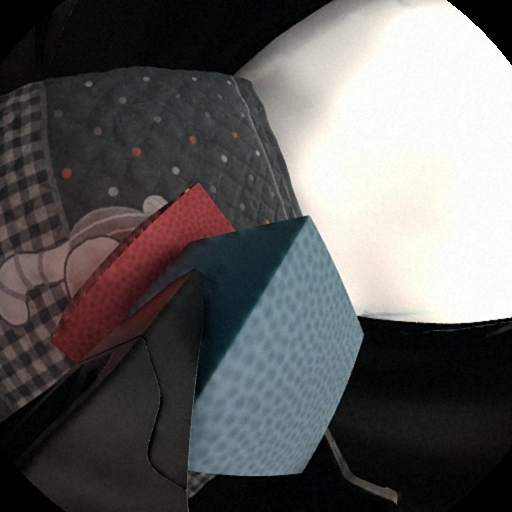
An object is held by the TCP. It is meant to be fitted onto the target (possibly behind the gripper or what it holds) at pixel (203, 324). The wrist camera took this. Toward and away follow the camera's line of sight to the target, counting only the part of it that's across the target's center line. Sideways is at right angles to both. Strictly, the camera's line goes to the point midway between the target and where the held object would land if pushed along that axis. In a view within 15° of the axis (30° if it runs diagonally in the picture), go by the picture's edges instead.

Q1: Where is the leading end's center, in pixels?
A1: (193, 334)
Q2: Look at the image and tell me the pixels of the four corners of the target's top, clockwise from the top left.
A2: (199, 180), (291, 304), (217, 435), (48, 343)
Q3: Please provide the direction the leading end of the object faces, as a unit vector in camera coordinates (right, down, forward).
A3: [-0.70, 0.06, 0.71]
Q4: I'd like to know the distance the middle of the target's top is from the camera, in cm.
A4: 10.8 cm
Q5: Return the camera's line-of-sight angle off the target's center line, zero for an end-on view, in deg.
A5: 33°
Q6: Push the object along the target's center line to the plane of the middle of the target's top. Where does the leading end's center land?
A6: (190, 332)
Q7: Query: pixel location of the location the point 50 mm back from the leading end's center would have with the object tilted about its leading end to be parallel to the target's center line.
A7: (280, 367)
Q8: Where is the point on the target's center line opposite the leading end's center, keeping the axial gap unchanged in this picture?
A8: (206, 325)
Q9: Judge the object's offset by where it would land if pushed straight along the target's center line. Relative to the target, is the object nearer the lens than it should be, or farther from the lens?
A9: Nearer
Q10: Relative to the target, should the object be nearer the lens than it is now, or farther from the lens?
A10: Farther
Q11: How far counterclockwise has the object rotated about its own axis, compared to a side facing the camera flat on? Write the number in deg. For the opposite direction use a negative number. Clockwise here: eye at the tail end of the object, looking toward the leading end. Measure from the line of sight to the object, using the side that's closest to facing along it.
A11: -11
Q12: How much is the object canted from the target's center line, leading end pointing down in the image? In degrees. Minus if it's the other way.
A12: -1
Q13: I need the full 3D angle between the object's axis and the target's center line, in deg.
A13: 1°
